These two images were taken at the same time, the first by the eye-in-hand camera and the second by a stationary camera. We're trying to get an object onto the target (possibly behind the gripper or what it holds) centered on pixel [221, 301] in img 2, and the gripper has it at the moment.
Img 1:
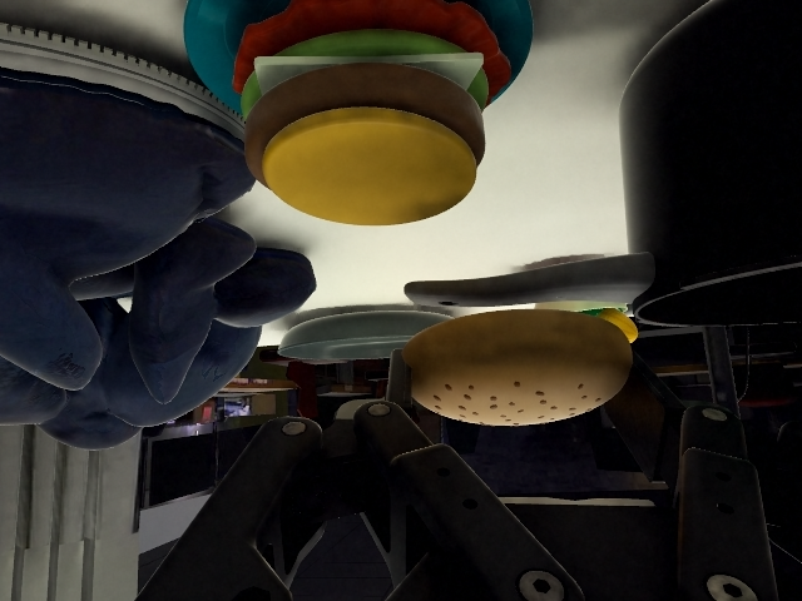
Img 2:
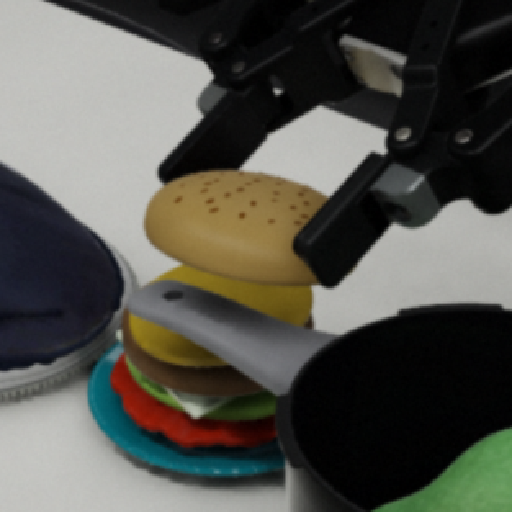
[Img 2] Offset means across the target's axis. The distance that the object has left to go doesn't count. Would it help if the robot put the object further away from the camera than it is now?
Yes
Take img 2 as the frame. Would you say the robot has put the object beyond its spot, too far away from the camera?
No
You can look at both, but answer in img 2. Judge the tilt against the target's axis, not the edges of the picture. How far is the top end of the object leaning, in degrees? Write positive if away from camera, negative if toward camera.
+12°
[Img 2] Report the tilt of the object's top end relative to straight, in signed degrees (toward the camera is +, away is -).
-12°
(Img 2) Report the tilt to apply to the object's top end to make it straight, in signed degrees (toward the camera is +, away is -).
+12°
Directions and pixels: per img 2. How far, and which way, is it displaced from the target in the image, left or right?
9 mm right
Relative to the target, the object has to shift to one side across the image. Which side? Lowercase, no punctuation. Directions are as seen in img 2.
left
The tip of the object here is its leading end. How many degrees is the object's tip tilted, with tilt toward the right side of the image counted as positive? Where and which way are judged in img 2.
-9°
